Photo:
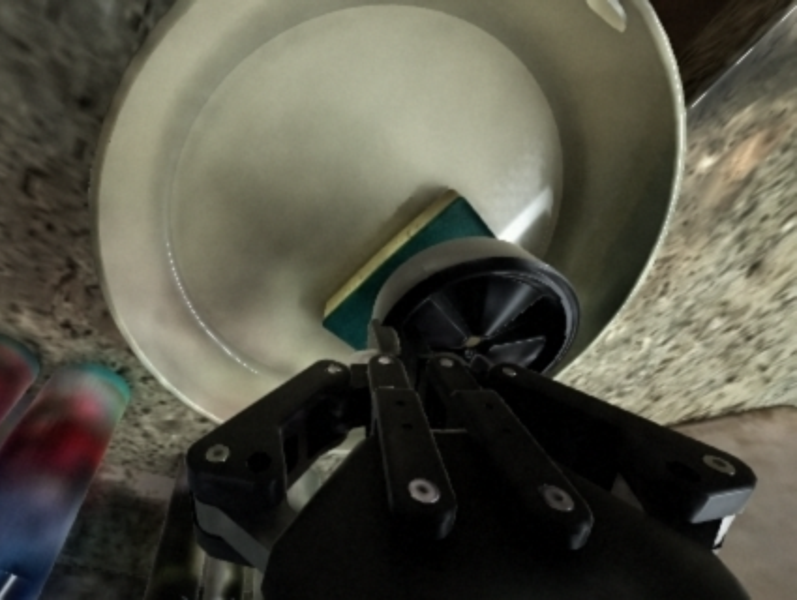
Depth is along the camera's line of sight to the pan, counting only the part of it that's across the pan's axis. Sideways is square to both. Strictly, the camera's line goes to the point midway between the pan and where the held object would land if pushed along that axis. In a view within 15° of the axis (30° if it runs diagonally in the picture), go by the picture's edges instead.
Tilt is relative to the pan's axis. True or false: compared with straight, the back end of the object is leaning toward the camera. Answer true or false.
true

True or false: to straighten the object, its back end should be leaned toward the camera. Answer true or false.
false

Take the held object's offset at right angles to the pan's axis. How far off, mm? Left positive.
-25 mm

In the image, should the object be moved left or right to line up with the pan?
Left

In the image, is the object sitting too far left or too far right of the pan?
Right

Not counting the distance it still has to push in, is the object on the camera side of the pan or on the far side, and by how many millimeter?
On the far side, 26 mm.

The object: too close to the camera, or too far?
Too far

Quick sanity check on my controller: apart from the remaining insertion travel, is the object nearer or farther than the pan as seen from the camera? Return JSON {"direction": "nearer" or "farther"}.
{"direction": "farther"}
